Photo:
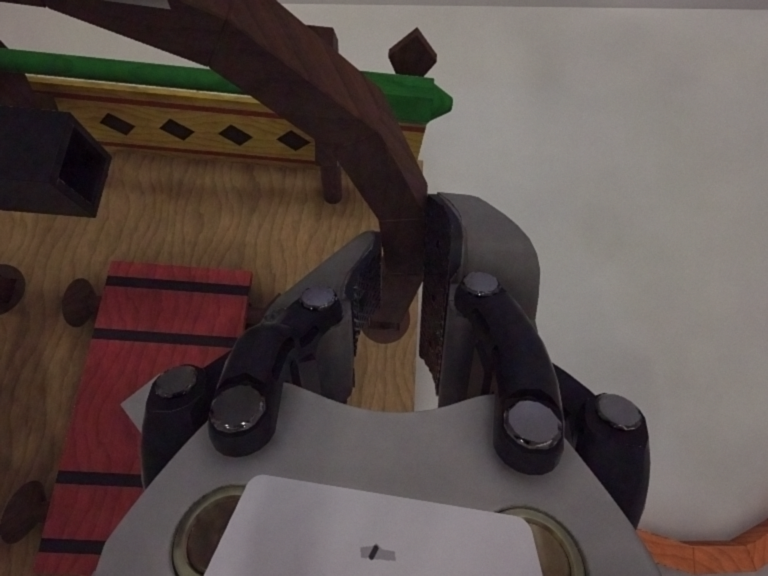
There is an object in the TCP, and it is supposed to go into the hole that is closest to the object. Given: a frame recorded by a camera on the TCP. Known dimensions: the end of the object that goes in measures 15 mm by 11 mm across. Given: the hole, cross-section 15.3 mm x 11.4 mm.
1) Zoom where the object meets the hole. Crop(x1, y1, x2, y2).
crop(320, 260, 420, 360)
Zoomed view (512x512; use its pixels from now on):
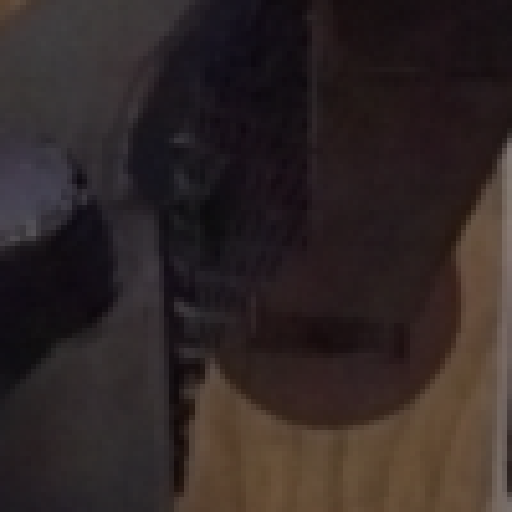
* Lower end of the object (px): [339, 274]
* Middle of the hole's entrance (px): [329, 296]
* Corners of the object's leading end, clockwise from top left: [273, 221], [410, 234], [405, 327], [266, 315]
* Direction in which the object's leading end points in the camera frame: [-0.10, 0.35, 0.93]
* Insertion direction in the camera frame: [-0.07, 0.28, 0.96]
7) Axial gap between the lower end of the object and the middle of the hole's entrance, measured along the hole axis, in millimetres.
Can't tell exactly when looking along the axis: roughly 11 to 35 mm. A look from the side would help.
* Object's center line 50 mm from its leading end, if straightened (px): [390, 129]
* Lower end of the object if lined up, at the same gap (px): [342, 259]
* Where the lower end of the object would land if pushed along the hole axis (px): [326, 310]
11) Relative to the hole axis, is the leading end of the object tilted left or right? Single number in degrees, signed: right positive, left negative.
-1
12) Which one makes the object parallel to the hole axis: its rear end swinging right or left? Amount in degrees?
Left, 1°
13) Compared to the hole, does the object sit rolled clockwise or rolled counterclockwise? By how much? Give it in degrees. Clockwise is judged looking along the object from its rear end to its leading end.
0°
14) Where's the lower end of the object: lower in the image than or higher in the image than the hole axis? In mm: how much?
Lower, 1.5 mm
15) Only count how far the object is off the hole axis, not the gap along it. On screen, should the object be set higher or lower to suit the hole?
higher
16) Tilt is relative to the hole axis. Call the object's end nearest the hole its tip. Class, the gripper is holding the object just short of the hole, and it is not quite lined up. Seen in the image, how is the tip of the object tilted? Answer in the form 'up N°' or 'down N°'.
down 4°
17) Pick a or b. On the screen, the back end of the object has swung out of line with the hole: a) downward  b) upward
b
